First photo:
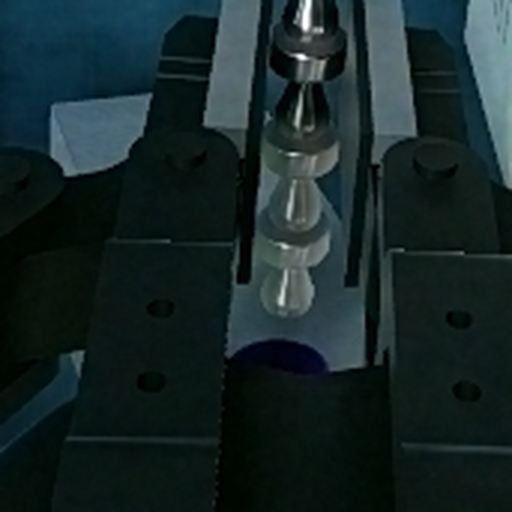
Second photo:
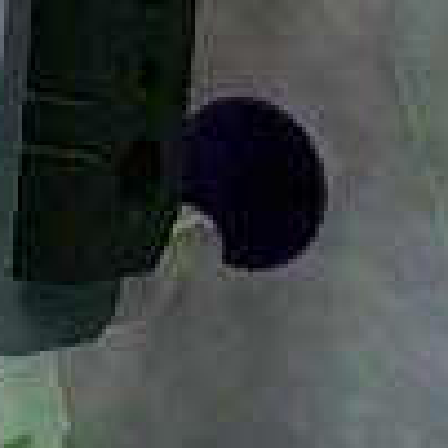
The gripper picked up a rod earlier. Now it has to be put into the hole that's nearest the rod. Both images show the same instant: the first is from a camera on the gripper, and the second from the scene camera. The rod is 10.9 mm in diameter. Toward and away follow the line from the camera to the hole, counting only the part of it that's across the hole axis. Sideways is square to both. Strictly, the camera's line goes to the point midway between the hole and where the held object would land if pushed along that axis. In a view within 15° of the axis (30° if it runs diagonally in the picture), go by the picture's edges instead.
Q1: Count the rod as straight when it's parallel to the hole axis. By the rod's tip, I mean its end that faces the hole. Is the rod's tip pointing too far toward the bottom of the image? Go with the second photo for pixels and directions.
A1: Yes
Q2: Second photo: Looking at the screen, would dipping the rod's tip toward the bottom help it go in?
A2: No
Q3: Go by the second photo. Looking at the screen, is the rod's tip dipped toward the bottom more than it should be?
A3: Yes
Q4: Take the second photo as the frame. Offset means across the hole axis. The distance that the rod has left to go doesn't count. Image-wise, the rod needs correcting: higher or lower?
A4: Higher
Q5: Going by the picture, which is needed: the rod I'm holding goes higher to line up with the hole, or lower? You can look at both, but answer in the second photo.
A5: higher
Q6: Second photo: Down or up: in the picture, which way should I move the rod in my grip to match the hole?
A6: up
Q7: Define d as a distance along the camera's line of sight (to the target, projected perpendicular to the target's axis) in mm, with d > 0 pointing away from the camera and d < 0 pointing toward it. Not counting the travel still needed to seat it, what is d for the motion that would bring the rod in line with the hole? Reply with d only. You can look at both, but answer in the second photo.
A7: -2
